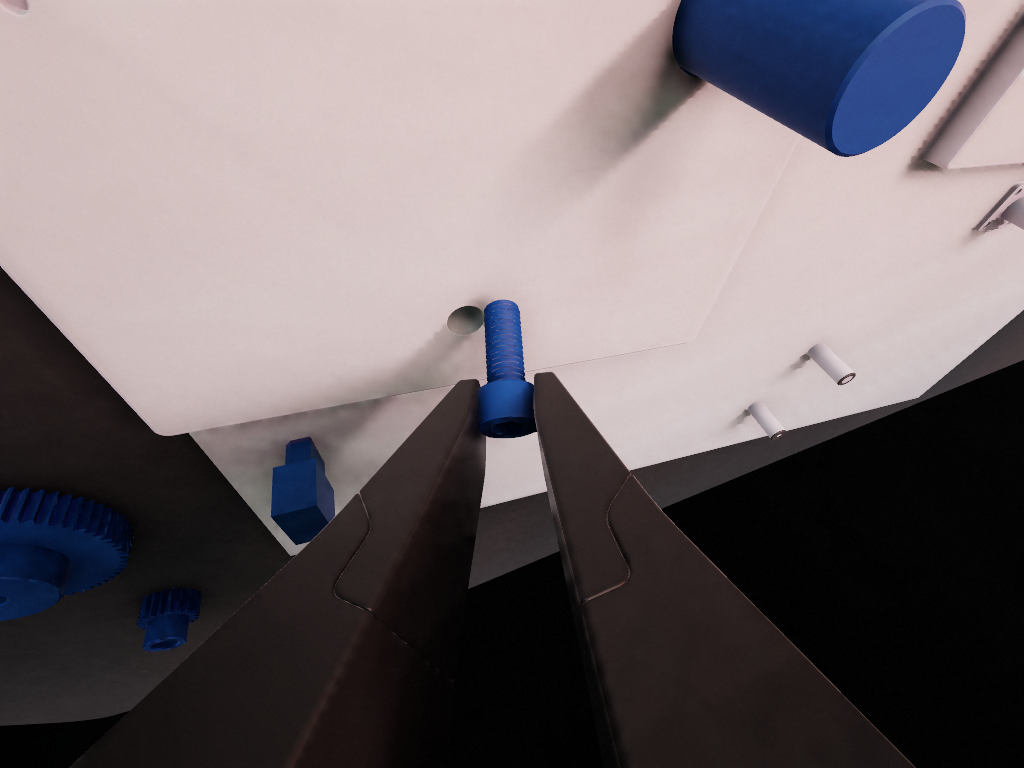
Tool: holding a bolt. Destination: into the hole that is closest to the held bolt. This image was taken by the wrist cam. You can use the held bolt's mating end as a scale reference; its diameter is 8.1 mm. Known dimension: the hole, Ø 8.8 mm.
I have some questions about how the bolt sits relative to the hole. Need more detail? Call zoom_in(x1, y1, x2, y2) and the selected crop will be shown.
zoom_in(350, 180, 620, 450)
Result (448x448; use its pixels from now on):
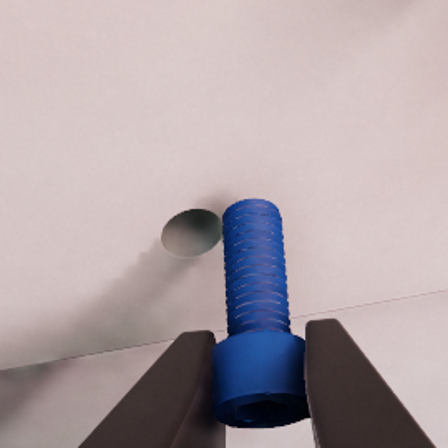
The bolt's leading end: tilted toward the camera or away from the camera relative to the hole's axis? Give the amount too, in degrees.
toward, 11.0°
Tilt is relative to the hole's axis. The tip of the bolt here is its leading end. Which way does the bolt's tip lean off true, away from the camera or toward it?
Toward
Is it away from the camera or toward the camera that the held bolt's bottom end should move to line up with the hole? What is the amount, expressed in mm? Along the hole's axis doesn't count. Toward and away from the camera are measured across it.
away, 4.5 mm
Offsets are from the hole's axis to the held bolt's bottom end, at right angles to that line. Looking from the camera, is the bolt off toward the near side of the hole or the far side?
Near side
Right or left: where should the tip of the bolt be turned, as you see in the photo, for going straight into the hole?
left
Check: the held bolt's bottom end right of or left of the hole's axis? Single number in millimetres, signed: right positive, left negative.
8.7
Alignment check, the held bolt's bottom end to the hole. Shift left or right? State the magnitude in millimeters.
left, 8.7 mm
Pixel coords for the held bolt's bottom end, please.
[251, 216]
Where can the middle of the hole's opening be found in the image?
[192, 234]
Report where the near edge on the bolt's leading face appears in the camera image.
[244, 198]
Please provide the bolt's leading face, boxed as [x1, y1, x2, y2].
[222, 198, 281, 233]
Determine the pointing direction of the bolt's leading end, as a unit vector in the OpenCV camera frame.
[-0.06, -0.90, 0.43]
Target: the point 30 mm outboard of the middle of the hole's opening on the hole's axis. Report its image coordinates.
[249, 395]
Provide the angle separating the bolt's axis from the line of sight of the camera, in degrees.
54.9°
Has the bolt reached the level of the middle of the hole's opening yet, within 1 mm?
no
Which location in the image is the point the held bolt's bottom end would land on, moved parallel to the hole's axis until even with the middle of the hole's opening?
[240, 190]
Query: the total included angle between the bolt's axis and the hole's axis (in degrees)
19.3°
